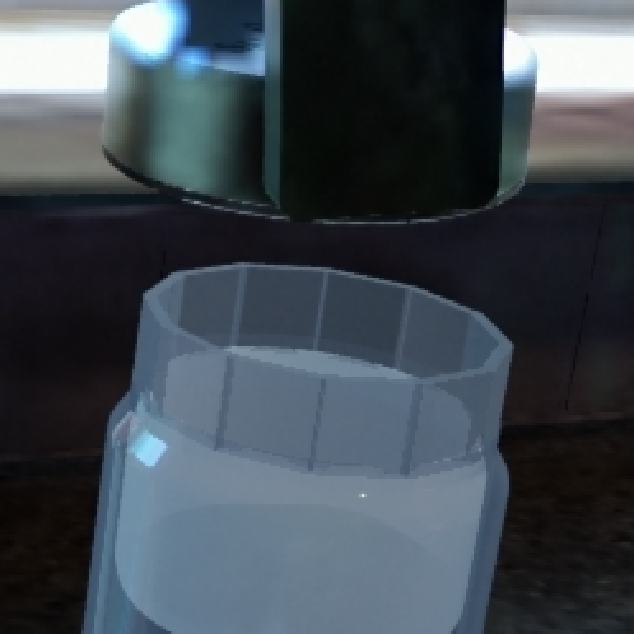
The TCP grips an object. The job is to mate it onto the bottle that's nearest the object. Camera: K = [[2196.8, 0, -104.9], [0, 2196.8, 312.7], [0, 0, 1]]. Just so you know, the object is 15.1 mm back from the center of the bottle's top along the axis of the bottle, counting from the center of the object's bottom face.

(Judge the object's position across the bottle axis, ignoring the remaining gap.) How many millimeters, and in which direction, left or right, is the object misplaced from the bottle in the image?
4 mm, left
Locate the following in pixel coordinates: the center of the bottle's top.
(326, 319)
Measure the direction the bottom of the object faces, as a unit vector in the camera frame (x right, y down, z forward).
[-0.03, 0.94, 0.35]
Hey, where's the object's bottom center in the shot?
(309, 160)
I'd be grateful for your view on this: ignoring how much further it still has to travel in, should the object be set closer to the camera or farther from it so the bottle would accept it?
closer
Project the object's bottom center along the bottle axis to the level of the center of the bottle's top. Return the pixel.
(290, 294)
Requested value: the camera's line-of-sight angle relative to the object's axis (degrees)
74
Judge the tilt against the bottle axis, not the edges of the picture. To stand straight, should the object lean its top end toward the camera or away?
away
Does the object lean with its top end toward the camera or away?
toward
